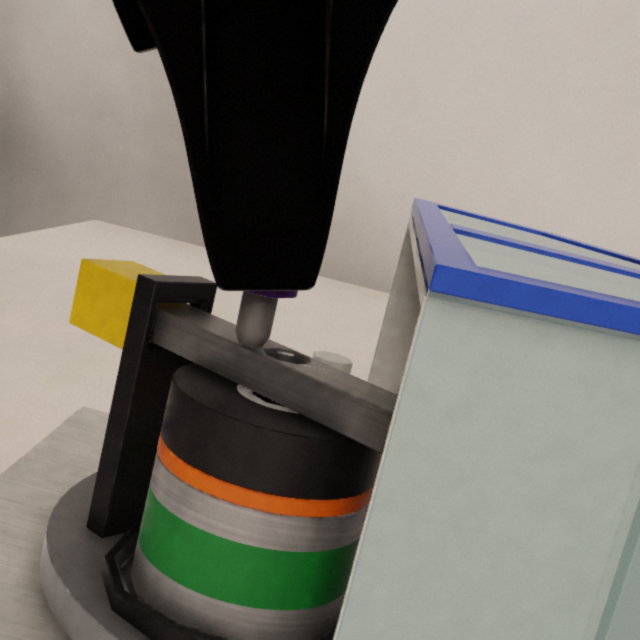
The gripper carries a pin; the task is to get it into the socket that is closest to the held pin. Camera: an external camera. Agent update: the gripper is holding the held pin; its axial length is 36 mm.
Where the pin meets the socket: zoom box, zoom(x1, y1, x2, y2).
zoom(150, 230, 360, 440)
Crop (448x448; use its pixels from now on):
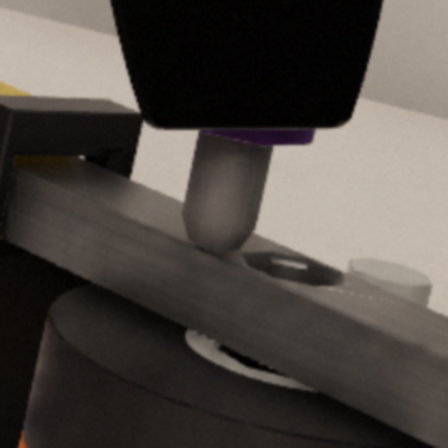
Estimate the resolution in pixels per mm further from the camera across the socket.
2.2
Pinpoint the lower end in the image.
(214, 243)
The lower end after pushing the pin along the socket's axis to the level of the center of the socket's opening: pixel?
(212, 250)
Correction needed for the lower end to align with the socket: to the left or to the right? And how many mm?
8.9 mm right
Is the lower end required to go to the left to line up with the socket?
No
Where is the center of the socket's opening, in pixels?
(293, 268)
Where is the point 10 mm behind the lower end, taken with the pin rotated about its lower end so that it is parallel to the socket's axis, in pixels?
(234, 154)
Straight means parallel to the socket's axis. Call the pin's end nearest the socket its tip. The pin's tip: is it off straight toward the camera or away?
Away, by 5.3°.
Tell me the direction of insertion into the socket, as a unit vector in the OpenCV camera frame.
[-0.23, 0.95, 0.19]
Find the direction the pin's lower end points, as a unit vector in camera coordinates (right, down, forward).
[-0.22, 0.94, 0.28]
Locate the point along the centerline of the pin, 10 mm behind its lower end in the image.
(232, 156)
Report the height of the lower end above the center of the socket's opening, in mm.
0.9
